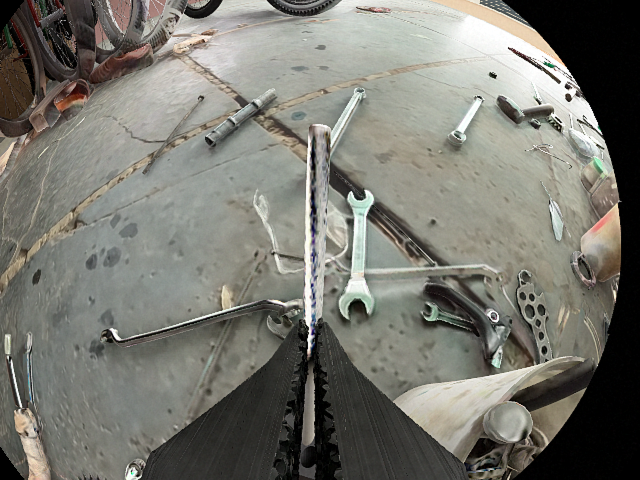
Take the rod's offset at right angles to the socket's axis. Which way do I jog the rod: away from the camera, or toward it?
toward
